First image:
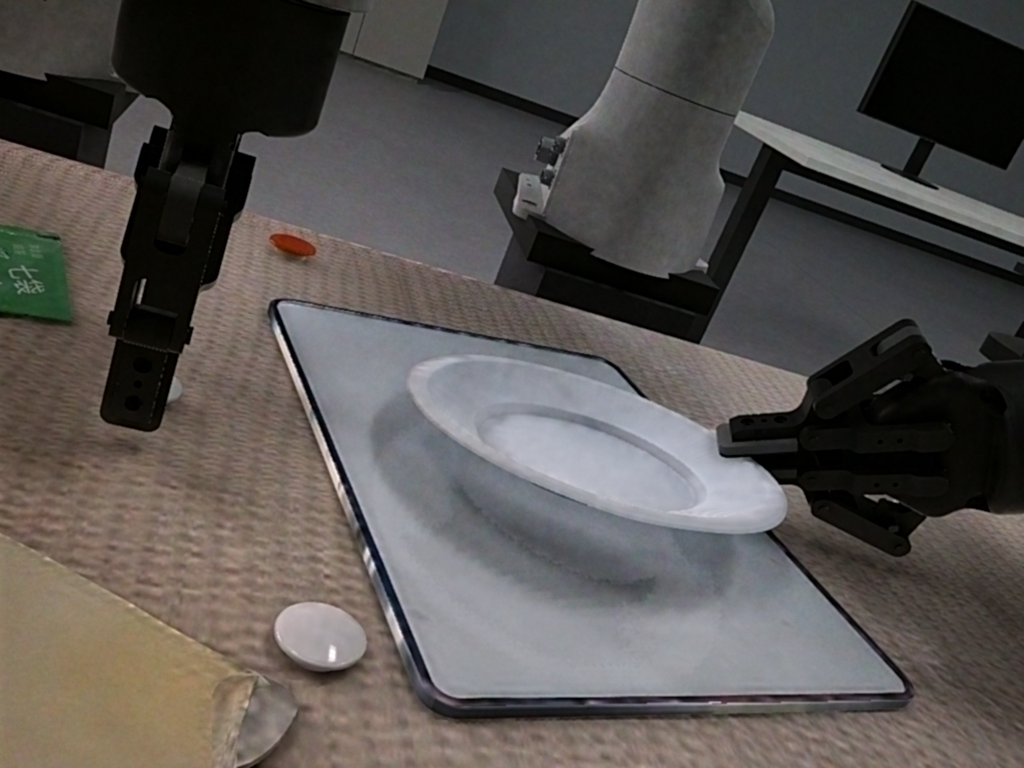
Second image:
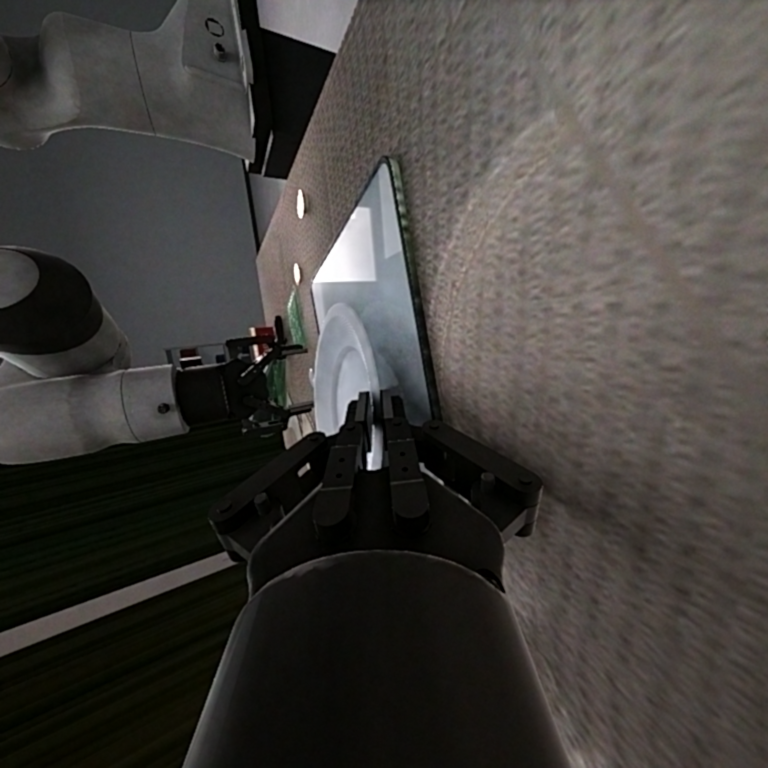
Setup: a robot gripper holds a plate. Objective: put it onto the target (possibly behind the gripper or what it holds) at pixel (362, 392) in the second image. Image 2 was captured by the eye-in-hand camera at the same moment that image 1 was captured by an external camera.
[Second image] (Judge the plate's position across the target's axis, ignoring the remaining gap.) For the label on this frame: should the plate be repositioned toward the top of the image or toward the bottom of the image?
Top
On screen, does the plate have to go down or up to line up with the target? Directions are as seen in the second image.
Up
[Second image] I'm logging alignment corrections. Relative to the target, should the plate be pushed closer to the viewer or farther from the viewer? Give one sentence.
It should be pushed farther from the viewer.
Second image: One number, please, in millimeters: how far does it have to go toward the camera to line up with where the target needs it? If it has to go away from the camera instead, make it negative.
-5.9 mm
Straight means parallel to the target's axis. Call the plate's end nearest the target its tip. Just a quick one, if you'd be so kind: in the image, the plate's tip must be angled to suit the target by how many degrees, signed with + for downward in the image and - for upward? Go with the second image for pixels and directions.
-7°
